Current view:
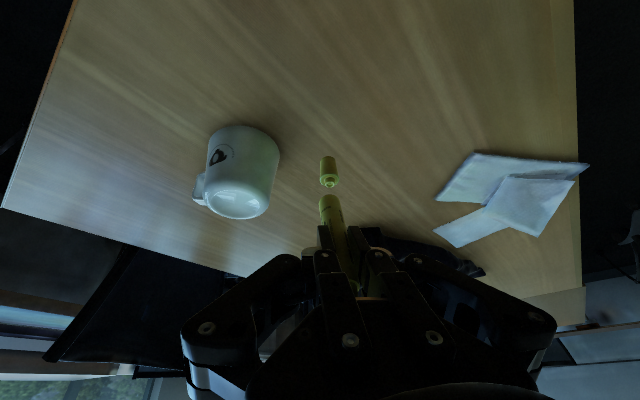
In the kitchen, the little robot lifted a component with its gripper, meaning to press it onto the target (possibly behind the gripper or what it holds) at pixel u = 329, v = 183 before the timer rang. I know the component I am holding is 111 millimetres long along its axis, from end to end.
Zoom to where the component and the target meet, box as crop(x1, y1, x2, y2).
crop(270, 150, 370, 250)
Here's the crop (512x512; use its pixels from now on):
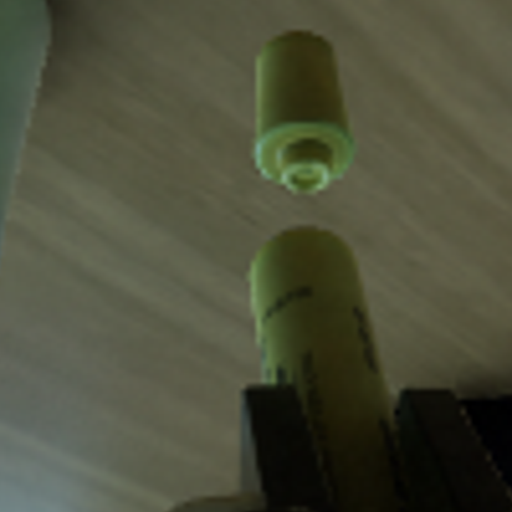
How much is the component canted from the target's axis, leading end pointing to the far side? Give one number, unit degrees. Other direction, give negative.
22
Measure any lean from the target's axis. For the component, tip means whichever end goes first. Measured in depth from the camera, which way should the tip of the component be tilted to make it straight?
Toward the camera
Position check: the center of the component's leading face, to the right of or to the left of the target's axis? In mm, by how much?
left, 2 mm
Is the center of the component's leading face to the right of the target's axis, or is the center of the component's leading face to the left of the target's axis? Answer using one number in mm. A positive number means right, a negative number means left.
-2
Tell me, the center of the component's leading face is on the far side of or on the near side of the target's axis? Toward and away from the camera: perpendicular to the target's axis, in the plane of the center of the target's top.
near side
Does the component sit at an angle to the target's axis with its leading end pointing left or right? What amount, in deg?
left, 3°
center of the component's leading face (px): (303, 270)
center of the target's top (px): (307, 169)
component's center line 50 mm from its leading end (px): (340, 464)
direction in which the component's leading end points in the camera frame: [-0.07, -0.52, 0.85]
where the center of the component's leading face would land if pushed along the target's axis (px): (293, 159)
